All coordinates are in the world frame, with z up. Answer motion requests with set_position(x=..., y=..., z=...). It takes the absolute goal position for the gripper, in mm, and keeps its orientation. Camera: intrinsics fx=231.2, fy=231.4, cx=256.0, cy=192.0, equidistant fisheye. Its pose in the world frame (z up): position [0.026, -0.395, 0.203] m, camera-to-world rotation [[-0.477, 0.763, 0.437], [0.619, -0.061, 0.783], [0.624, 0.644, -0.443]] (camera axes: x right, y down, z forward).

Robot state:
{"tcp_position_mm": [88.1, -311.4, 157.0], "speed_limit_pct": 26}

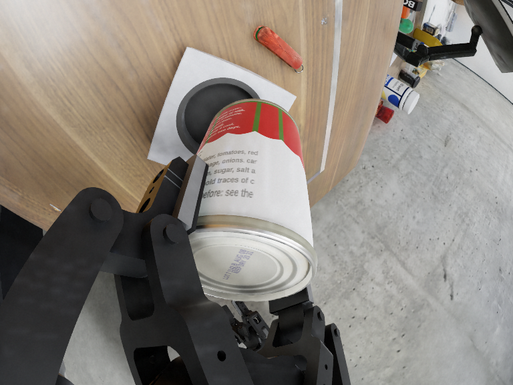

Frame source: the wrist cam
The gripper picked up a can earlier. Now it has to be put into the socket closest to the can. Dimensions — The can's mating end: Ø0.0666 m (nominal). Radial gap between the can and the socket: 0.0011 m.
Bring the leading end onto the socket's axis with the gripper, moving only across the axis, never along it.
set_position(x=96.0, y=-329.1, z=144.2)
